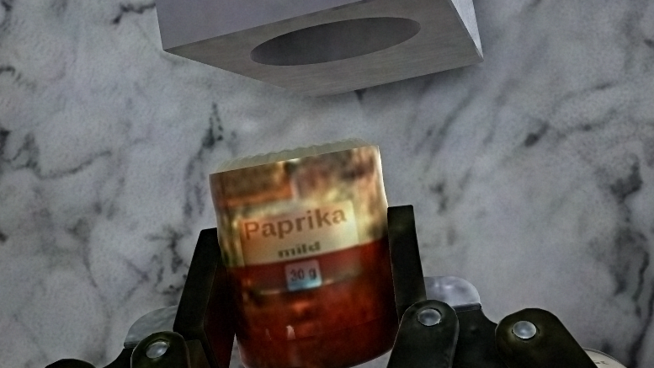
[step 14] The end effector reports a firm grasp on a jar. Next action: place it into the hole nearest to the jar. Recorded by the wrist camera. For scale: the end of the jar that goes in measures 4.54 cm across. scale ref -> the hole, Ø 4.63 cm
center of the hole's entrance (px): (335, 43)
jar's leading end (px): (291, 148)
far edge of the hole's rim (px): (335, 60)
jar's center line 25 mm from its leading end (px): (308, 241)
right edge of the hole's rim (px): (421, 29)
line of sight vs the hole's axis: 77 degrees
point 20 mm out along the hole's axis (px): (349, 116)
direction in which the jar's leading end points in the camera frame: [-0.18, -0.98, 0.01]
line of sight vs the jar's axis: 88 degrees
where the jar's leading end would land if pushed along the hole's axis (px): (275, 53)
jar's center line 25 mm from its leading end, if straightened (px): (308, 242)

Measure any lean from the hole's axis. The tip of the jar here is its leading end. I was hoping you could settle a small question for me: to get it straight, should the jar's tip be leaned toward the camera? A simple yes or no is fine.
No

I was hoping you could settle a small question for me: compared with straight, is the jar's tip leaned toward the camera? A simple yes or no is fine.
Yes

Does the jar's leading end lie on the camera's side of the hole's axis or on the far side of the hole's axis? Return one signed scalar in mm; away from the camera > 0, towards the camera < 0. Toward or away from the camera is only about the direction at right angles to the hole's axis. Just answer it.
-1

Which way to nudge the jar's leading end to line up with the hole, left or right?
right

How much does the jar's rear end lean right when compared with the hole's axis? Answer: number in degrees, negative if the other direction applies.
0

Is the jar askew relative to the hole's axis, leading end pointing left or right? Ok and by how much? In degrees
0 degrees
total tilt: 3 degrees
